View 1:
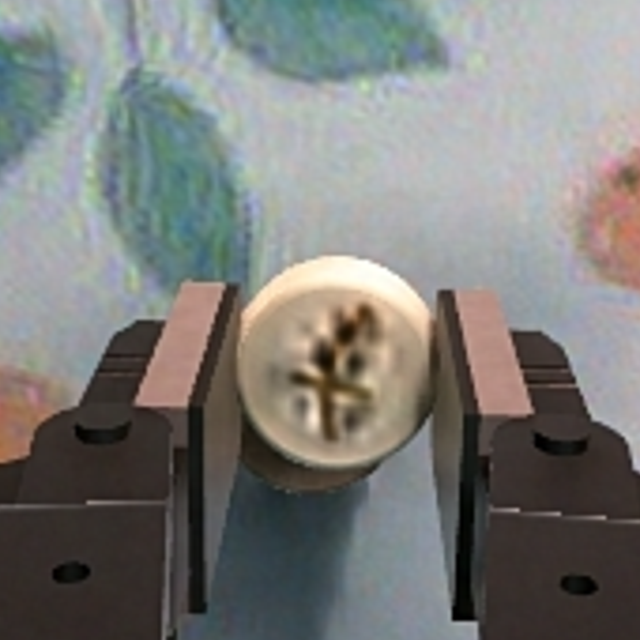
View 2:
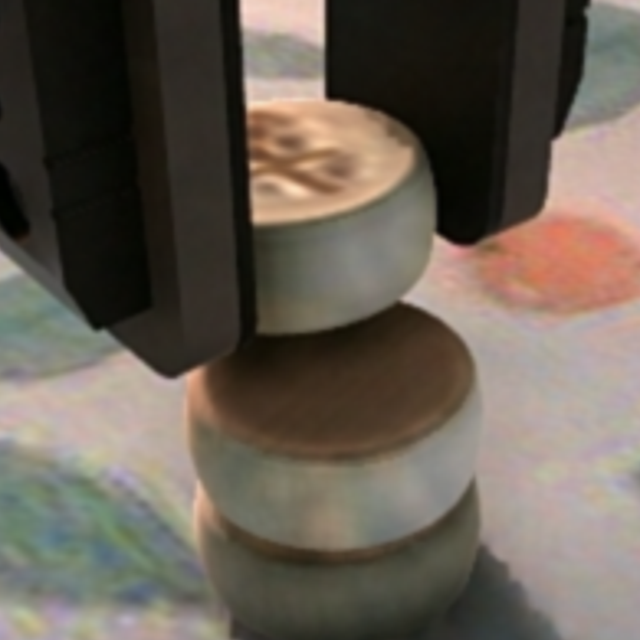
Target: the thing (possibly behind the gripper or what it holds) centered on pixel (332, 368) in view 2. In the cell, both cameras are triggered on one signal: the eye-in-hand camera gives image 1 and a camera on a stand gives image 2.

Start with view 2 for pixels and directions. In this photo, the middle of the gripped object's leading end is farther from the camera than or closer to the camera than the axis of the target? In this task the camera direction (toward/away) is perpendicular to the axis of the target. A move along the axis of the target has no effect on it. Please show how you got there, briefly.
View 2: leading end at [291, 265], target at [332, 368]
View 1: leading end at [338, 349], target at [309, 413]
Let g be the gap along the axis, d the offset away from view 2's camera, and s the offset to the right in view 2
s ≈ -3.0 mm
In view 2 it looks 8.9 mm out along the axis: 0.8 g + 0.6 d + 0.01 s = 8.9
In view 1 it looks -8.2 mm out along the axis: 0.43 g - 0.79 d + 0.44 s = -8.2
Solving: g = 3.3 mm, d = 10.5 mm
=> farther
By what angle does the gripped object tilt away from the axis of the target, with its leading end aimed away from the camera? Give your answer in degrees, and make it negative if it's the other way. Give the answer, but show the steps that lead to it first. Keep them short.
Leading end at [291, 265]
10 mm back along its center line: [280, 158]
If it were straight, that would be at [284, 162]
The difference has a component of 4.3 px farther from the camera
At about 6.34 px/mm, that's 4.3 / 6.34 = 0.7 mm
Its rear end leans asin(0.7 / 10) = 4° that way, so its leading end points closer to the camera
=> -4
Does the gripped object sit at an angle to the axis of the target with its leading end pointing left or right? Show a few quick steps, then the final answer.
Leading end at [291, 265]
10 mm back along its center line: [280, 158]
If it were straight, that would be at [284, 162]
The difference has a component of 3.9 px left
At about 12.34 px/mm, that's 3.9 / 12.34 = 0.3 mm
Its rear end leans asin(0.3 / 10) = 2° that way, so its leading end points right
=> right
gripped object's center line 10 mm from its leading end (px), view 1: [336, 376]
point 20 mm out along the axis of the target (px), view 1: [298, 489]
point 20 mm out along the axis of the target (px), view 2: [323, 153]
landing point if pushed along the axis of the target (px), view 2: [293, 296]
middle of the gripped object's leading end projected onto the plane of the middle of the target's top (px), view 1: [339, 339]
